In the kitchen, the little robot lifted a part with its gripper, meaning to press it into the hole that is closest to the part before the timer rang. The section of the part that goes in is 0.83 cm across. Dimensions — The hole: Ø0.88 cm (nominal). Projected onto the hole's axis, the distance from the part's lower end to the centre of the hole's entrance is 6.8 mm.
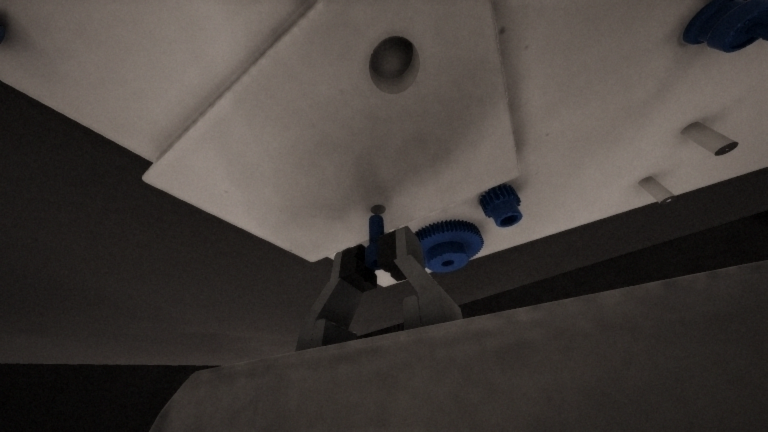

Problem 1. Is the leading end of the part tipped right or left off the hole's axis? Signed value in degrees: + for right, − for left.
1
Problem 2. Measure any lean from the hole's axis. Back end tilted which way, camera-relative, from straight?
Toward the camera.
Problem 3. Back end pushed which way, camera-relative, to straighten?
Away from the camera.
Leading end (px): (376, 219)
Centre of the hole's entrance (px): (378, 209)
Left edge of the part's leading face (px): (368, 219)
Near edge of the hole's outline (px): (377, 204)
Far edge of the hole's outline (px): (378, 214)
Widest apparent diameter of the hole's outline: 15 px
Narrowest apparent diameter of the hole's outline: 10 px
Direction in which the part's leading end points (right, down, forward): [-0.07, -0.73, 0.68]
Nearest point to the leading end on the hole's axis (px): (379, 219)
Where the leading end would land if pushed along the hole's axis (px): (375, 210)
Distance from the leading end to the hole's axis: 2 mm
